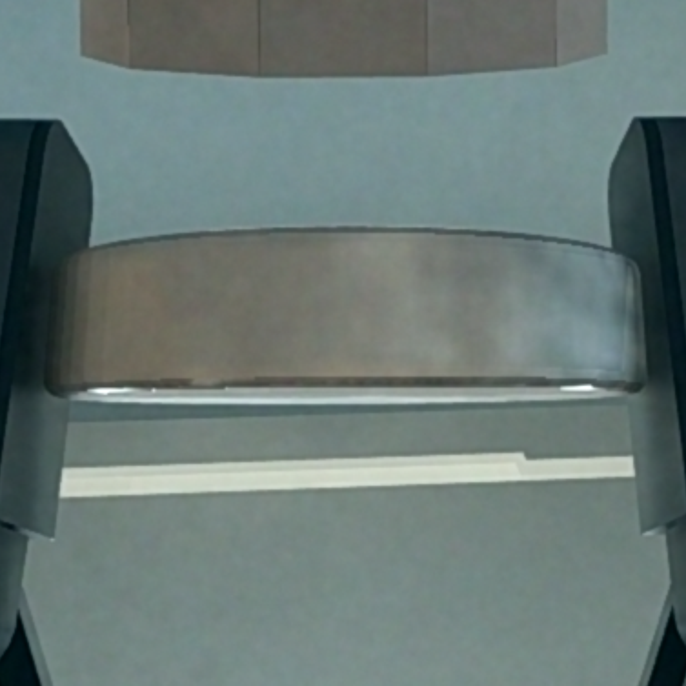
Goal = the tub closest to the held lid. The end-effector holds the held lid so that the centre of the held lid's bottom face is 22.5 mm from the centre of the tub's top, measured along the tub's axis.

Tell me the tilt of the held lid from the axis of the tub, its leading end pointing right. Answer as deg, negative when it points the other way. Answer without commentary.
0
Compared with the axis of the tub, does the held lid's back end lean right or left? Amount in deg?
0 degrees
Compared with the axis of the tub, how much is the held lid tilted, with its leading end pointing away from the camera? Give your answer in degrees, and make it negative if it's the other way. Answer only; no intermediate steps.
22
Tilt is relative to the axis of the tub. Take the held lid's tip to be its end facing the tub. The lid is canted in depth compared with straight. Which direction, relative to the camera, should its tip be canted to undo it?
Toward the camera
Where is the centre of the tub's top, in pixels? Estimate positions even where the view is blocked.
(345, 48)
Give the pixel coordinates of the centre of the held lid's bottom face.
(348, 268)
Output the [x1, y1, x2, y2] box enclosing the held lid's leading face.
[52, 222, 636, 297]
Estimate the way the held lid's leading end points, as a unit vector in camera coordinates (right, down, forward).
[-0.01, -0.95, 0.32]
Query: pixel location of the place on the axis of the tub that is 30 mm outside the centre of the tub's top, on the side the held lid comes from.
(346, 338)
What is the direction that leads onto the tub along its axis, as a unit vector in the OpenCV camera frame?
[0.00, -1.00, -0.07]
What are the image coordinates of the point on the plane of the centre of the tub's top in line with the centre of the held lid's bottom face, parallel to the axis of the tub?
(347, 48)
